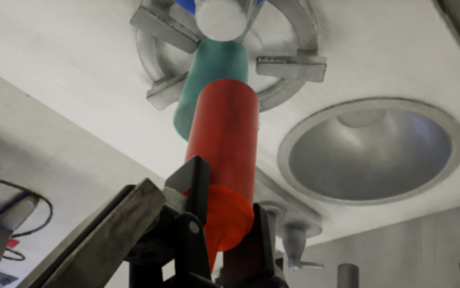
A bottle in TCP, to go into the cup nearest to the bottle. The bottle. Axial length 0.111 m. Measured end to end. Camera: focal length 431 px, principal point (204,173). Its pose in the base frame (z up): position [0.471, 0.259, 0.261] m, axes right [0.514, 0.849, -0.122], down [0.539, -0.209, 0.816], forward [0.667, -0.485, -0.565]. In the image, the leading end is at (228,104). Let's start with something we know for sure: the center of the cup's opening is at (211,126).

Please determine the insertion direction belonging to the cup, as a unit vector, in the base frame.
[0.00, 0.00, -1.00]

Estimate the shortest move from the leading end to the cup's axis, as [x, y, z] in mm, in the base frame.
[20.7, -24.9, 0.0]

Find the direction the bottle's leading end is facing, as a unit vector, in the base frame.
[0.17, -0.10, -0.98]

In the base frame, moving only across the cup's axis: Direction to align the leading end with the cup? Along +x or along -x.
+x

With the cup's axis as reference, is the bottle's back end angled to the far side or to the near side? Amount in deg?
Near side, 12°

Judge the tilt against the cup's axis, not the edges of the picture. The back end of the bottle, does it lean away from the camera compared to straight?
No

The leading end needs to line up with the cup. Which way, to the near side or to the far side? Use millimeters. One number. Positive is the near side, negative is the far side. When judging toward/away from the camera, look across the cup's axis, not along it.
-31.3

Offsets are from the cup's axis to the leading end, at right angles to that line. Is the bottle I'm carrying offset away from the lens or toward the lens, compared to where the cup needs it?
It's offset toward the lens.

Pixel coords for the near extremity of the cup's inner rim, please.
(214,100)

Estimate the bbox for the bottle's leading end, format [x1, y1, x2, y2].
[197, 77, 259, 129]

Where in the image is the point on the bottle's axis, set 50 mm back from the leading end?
(219,163)

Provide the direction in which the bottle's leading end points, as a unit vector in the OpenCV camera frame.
[0.12, -0.68, 0.72]

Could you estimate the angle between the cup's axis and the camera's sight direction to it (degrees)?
49°

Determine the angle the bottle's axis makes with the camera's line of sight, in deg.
35°

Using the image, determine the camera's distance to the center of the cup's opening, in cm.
27.6 cm

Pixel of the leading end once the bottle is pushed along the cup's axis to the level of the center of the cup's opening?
(229,92)

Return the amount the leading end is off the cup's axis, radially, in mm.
32.4 mm
